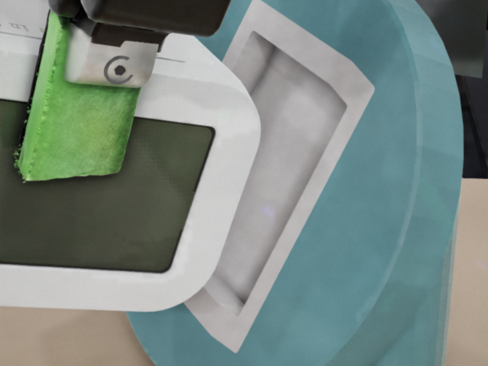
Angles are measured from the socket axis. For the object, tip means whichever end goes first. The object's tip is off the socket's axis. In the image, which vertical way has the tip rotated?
Up
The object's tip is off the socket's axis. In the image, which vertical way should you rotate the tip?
Down
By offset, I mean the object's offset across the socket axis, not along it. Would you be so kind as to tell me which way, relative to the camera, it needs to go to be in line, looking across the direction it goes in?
Away from the camera
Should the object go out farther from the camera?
Yes
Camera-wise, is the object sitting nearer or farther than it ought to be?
nearer
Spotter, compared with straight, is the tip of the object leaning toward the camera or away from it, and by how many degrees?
Toward the camera, 10°
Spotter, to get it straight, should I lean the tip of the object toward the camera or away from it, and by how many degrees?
Away from the camera, 10°
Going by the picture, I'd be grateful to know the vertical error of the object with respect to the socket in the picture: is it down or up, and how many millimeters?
Down, 2 mm
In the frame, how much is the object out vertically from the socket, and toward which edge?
2 mm, toward the bottom edge
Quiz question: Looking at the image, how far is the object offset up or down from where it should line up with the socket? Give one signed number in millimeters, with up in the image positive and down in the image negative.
-2 mm
